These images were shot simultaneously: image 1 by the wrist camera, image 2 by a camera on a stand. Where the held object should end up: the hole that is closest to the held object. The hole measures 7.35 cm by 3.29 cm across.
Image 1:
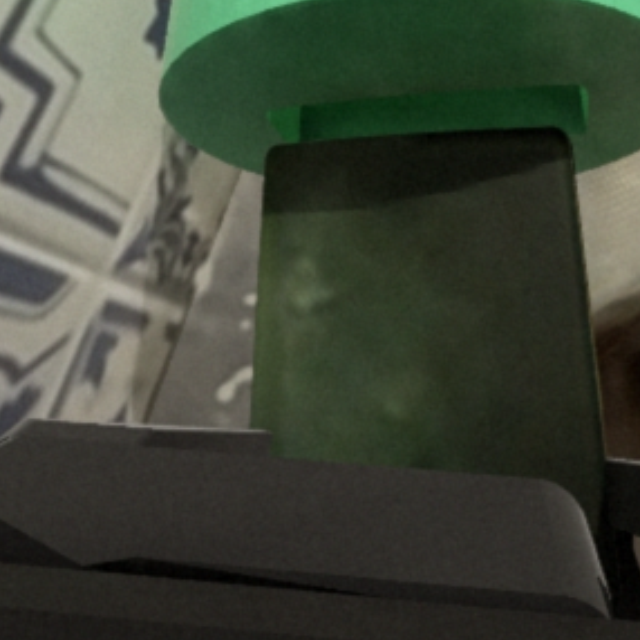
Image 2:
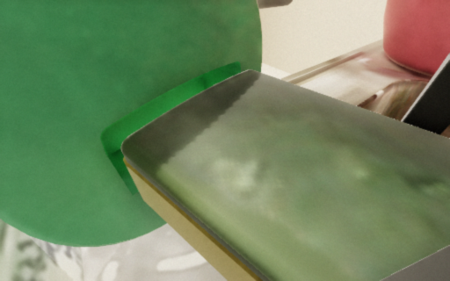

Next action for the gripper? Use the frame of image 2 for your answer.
Swing the held object's back end 3° toward the top of the picture and 3° toward the viewer, pivoting on its leading end. Move the held object 3.2 mm away from the viewer. Then push it straight in.
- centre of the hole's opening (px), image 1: (428, 120)
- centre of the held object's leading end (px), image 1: (418, 144)
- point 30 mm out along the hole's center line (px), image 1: (433, 251)
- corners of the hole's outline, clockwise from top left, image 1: (256, 107), (589, 79), (586, 133), (298, 154)
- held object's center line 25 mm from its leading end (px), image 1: (422, 258)
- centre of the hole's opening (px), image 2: (194, 116)
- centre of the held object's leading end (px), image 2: (201, 118)
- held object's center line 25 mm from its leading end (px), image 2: (253, 147)
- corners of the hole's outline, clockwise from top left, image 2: (89, 128), (241, 55), (239, 111), (132, 195)
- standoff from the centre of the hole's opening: 6.4 mm
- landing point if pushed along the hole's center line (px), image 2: (190, 113)
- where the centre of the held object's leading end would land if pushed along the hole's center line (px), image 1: (418, 117)
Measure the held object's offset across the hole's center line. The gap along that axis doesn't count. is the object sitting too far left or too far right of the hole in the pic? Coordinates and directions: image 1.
too far left
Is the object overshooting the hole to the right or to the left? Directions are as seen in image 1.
left
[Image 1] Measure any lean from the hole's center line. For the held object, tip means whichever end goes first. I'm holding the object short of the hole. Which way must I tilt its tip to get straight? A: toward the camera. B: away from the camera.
B
